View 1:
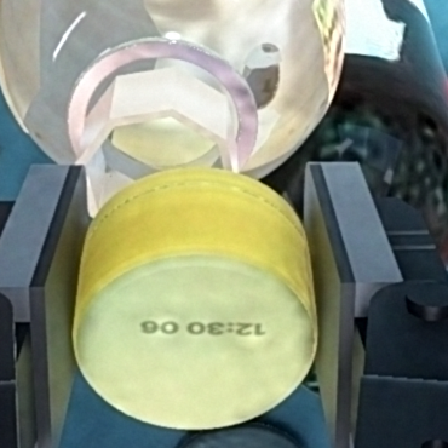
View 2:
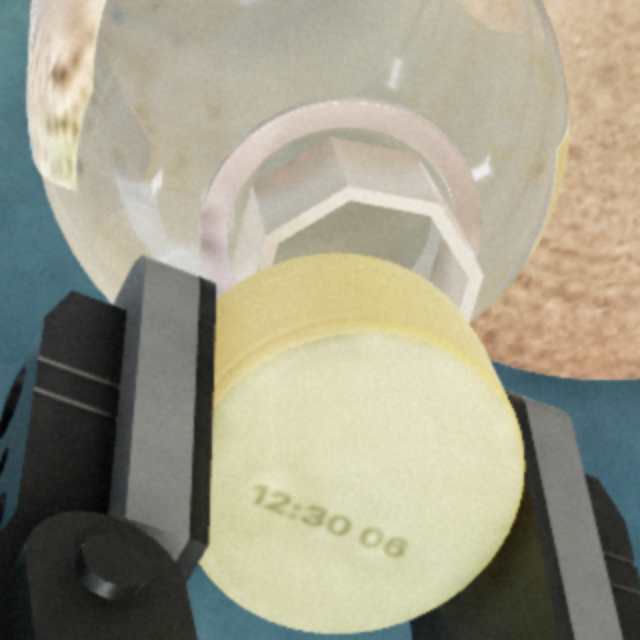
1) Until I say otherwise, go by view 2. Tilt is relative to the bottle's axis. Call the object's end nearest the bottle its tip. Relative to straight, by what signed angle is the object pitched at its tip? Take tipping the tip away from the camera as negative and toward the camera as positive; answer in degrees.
-2°
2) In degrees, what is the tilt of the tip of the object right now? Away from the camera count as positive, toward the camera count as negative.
+2°
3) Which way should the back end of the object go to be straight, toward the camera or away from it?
Away from the camera, by 2°.
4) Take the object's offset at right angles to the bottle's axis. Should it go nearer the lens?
No
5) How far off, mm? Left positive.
7 mm
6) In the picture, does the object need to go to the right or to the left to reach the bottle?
It needs to go to the right.
